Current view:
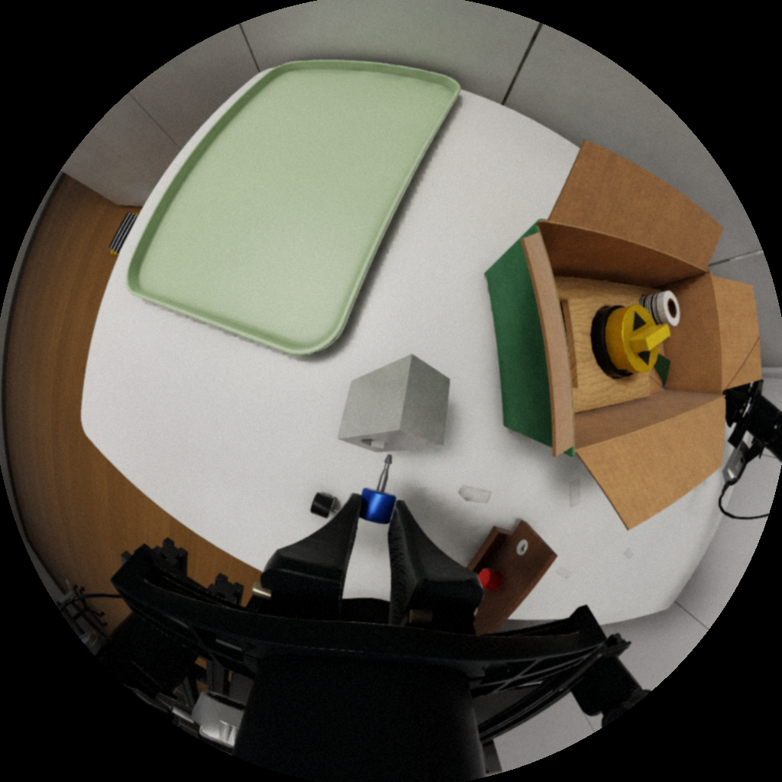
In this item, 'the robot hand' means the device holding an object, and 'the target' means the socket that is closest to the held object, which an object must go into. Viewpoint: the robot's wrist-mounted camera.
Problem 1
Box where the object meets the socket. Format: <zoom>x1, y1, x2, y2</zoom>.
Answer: <zoom>310, 400, 460, 550</zoom>
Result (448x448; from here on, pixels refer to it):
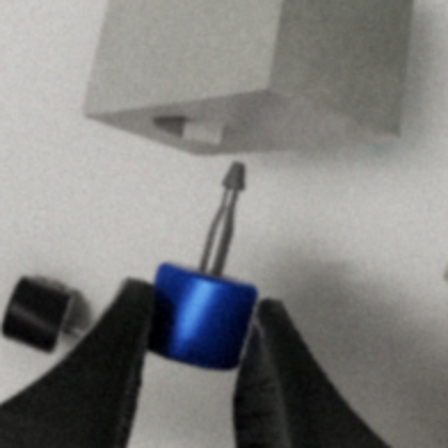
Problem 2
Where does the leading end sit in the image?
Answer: x=239, y=162
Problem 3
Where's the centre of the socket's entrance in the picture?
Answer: x=201, y=131
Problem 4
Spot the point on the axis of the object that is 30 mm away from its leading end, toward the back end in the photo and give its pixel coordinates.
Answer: x=193, y=331
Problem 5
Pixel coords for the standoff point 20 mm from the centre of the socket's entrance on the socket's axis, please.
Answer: x=178, y=248
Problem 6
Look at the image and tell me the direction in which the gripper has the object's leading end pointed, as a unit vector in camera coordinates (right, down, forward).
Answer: [0.25, -0.92, 0.30]
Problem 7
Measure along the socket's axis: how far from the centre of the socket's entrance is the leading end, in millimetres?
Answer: 3 mm
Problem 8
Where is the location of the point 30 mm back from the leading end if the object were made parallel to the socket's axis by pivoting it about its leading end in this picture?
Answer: x=207, y=336
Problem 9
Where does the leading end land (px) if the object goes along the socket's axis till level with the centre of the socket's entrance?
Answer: x=243, y=143
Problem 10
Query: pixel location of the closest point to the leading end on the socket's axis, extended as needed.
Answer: x=197, y=150
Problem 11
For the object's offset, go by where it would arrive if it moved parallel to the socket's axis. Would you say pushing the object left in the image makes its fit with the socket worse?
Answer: No
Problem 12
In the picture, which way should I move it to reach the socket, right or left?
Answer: left
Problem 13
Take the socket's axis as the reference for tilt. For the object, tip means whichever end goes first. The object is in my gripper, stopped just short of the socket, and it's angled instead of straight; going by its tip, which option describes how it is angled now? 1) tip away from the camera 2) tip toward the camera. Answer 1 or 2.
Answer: 2
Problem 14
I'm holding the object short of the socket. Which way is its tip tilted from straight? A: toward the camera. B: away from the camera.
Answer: A
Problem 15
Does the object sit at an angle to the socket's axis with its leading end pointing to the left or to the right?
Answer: right
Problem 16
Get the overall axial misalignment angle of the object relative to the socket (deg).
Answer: 8 degrees
